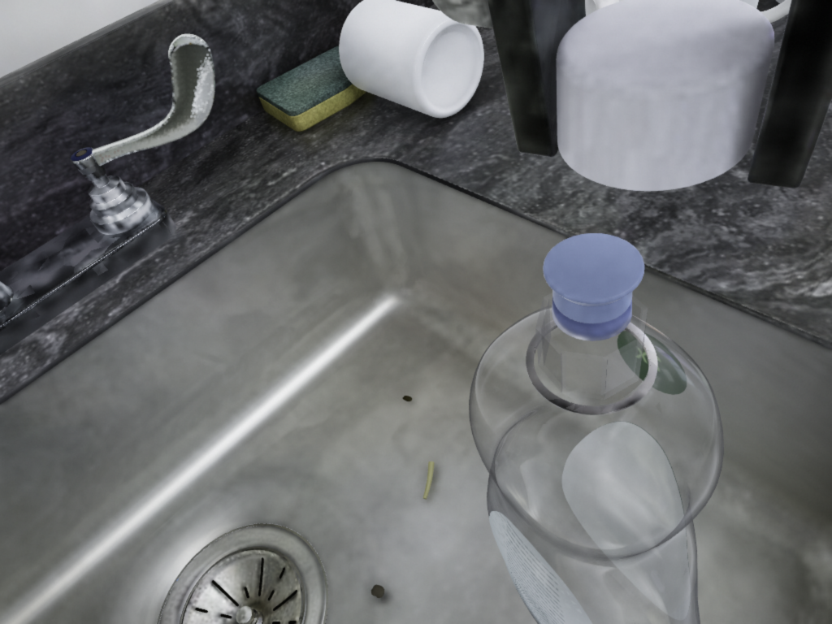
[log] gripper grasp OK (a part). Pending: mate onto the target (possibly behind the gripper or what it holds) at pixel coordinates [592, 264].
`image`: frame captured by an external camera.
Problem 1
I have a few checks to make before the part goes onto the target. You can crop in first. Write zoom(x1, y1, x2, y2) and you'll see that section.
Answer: zoom(372, 0, 832, 460)
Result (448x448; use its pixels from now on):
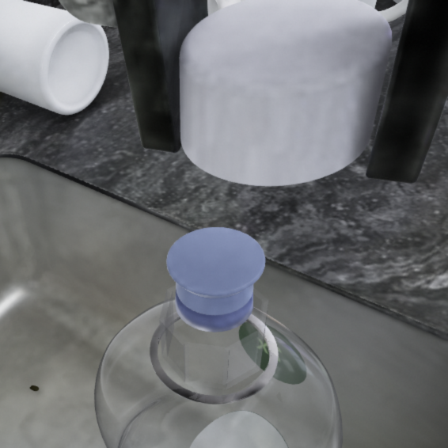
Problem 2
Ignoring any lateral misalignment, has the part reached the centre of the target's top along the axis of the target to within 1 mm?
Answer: No
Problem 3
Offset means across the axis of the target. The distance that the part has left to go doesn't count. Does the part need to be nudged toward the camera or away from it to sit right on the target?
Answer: Toward it
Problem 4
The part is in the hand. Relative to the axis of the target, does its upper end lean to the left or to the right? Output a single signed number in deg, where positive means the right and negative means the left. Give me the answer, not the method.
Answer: -0.3
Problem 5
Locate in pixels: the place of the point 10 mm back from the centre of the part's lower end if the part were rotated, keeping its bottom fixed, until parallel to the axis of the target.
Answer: [276, 78]
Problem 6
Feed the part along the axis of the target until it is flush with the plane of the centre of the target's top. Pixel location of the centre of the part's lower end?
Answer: [259, 245]
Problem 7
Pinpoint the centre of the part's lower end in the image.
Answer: [271, 130]
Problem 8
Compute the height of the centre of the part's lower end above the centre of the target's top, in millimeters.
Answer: 28
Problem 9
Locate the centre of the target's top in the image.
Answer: [214, 257]
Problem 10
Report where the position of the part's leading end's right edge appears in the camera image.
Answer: [370, 127]
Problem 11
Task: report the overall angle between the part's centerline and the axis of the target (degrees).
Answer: 1.2
